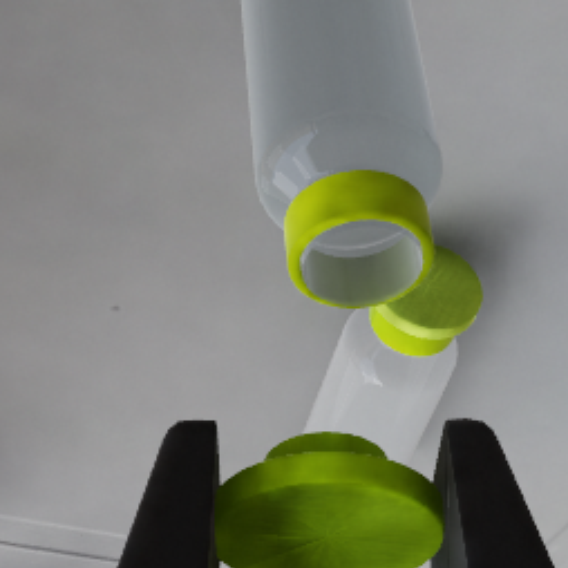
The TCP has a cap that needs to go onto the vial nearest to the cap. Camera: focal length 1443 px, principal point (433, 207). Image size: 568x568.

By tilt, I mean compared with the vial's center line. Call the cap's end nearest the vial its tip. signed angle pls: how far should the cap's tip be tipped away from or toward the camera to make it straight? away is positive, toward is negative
+3.5°

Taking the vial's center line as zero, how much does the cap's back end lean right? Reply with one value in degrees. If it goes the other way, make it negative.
-5.5

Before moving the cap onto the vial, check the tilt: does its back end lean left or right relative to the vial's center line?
Left

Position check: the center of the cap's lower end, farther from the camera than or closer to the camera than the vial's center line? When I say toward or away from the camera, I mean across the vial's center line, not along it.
Closer
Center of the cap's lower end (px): (326, 461)
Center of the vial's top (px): (362, 264)
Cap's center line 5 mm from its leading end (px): (326, 521)
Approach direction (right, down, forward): [-0.15, -0.73, 0.67]
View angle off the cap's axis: 61.2 deg
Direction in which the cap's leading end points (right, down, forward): [-0.05, -0.78, 0.62]
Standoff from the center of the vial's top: 29 mm
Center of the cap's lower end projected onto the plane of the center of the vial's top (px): (295, 191)
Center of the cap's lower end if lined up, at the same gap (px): (401, 526)
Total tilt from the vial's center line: 6.5 deg
